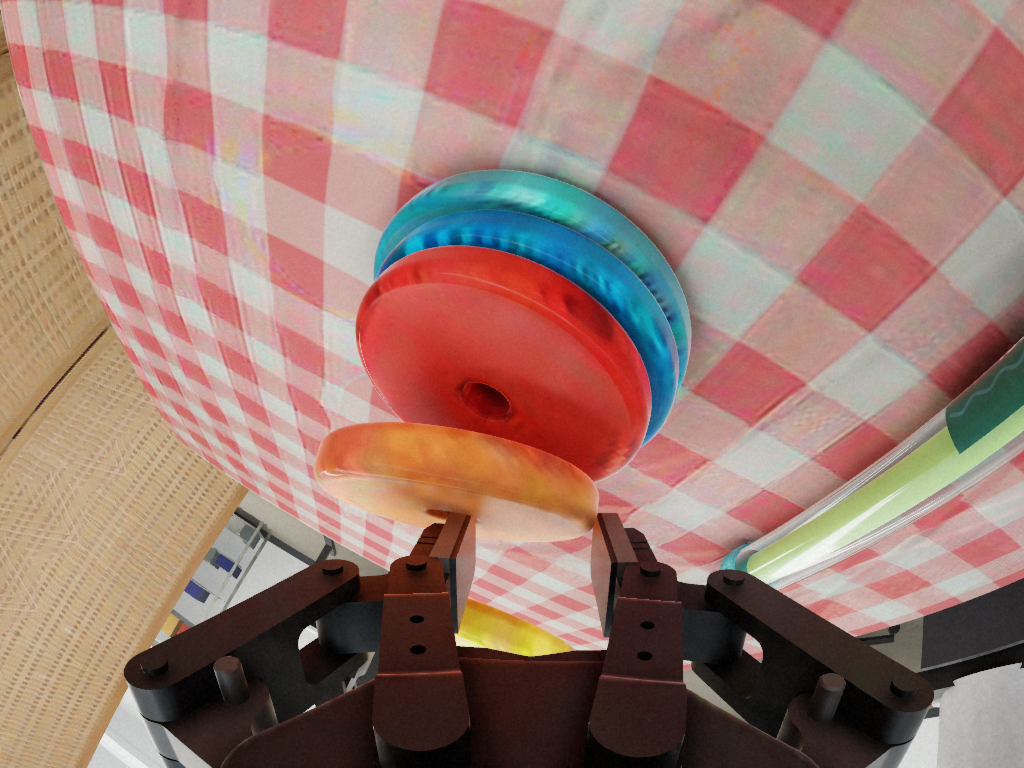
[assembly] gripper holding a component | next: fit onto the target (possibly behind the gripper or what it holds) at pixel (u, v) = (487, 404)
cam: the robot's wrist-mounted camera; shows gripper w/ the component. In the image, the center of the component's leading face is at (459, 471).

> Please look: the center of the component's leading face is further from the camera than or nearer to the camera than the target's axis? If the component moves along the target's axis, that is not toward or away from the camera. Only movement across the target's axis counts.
Further
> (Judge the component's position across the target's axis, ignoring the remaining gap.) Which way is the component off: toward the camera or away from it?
Away from the camera, 13.8 mm.
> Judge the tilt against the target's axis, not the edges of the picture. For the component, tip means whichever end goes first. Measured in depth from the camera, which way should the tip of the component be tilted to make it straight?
Away from the camera
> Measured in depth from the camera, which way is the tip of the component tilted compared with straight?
Toward the camera
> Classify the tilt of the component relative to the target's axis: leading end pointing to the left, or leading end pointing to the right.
Left
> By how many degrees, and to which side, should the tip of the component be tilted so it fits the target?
16° to the right
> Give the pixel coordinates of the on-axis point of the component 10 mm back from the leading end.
(453, 501)
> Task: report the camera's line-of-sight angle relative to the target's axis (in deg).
57°
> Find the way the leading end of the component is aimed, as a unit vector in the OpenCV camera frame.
[0.14, -0.89, 0.42]
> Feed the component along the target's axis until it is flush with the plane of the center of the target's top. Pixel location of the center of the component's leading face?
(482, 426)
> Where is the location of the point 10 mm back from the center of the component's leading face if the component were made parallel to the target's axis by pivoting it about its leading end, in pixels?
(445, 497)
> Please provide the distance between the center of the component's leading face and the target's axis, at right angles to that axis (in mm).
13.9 mm
